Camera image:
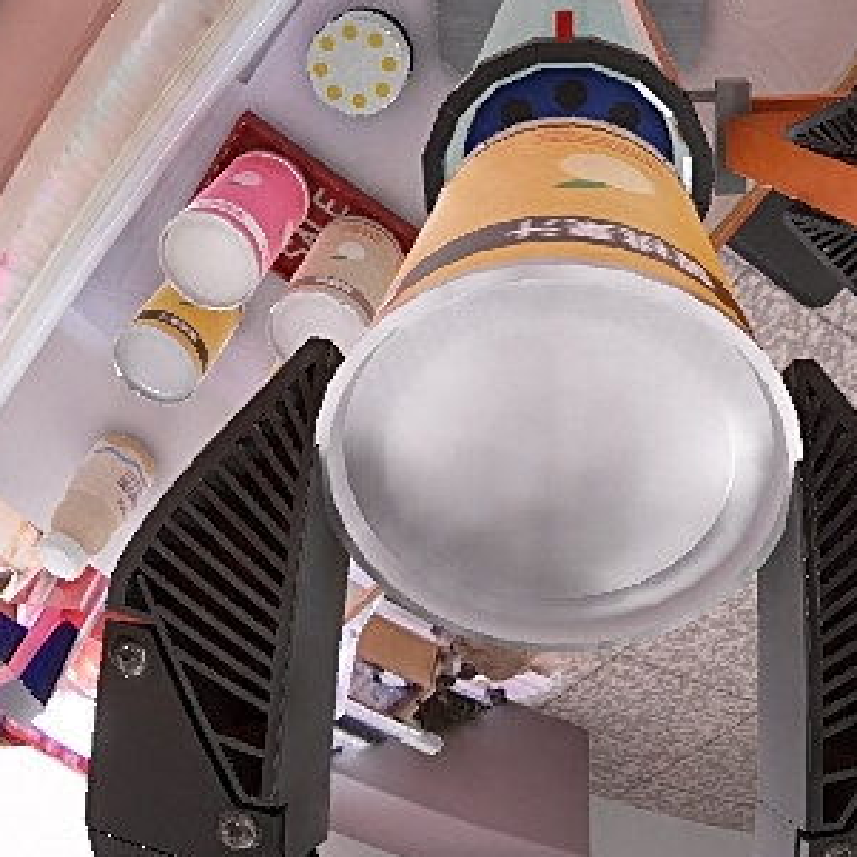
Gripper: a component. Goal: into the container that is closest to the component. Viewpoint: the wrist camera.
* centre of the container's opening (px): (568, 182)
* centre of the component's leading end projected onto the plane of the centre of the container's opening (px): (566, 184)

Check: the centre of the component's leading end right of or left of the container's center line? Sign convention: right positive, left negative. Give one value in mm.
-0.6

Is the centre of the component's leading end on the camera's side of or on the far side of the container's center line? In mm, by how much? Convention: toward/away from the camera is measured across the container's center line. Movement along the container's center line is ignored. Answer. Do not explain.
far side, 0.4 mm
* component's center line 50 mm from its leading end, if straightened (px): (563, 374)
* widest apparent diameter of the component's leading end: 272 px
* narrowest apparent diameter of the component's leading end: 252 px
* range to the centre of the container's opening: 23.3 cm

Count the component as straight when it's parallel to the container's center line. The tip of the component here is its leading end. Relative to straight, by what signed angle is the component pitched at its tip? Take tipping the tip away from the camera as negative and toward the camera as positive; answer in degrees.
-7°

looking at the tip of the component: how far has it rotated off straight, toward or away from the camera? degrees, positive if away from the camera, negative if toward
+7°
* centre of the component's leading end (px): (565, 249)
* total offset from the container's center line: 0.7 mm
